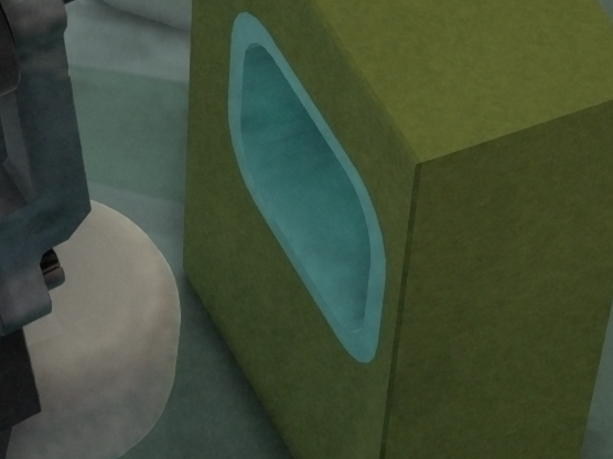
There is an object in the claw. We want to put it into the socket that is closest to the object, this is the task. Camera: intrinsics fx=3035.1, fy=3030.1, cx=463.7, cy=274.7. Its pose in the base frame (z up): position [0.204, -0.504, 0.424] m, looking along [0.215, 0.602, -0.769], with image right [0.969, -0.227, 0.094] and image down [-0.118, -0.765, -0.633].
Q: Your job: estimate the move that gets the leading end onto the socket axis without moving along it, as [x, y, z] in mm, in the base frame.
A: [-5.7, 21.8, -17.7]
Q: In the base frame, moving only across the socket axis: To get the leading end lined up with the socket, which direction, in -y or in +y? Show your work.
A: Move down in the image ≈ -7.5 mm, along [0.20, -0.78, -0.60]
Move away from the camera ≈ 27.7 mm, along [-0.15, 0.58, -0.80]
y: -7.5 × -0.78 + 27.7 × 0.58 = 21.9 mm
Final answer: +y
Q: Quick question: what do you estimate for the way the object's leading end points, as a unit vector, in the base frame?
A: [0.95, 0.31, -0.05]
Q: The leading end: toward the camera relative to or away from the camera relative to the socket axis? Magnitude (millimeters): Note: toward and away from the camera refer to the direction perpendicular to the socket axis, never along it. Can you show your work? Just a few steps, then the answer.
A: Leading end at (161, 290), socket at (303, 187)
Gap along the axis ≈ 33.3 mm
Pushed straight in, it lands at (380, 216)
Its miss has a component of 63.7 px toward the camera
Scale that way ≈ 2.3 px/mm
Offset = 63.7 / 2.3 = 27.7 mm
Final answer: 27.7 mm toward
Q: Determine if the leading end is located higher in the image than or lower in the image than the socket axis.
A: Lower
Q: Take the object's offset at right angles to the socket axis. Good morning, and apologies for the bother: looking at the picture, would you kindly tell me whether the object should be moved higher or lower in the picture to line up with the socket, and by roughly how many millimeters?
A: Higher, by 7.5 mm
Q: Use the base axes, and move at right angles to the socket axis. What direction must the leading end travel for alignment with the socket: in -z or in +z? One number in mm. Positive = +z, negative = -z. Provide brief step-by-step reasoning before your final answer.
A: Move down in the image ≈ -7.5 mm, along [0.20, -0.78, -0.60]
Move away from the camera ≈ 27.7 mm, along [-0.15, 0.58, -0.80]
z: -7.5 × -0.6 + 27.7 × -0.8 = -17.7 mm
Final answer: -17.7
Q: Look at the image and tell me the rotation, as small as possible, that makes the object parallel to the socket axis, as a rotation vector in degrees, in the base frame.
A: [1, -3, -4]
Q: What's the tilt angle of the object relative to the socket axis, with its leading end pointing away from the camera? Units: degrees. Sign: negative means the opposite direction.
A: 5
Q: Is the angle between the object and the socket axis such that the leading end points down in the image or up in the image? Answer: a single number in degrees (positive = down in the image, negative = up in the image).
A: -1
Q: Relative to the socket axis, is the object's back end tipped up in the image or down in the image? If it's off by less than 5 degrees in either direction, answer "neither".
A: neither
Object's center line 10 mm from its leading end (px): (95, 314)
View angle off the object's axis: 70 degrees
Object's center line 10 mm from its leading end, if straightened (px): (93, 313)
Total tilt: 5 degrees
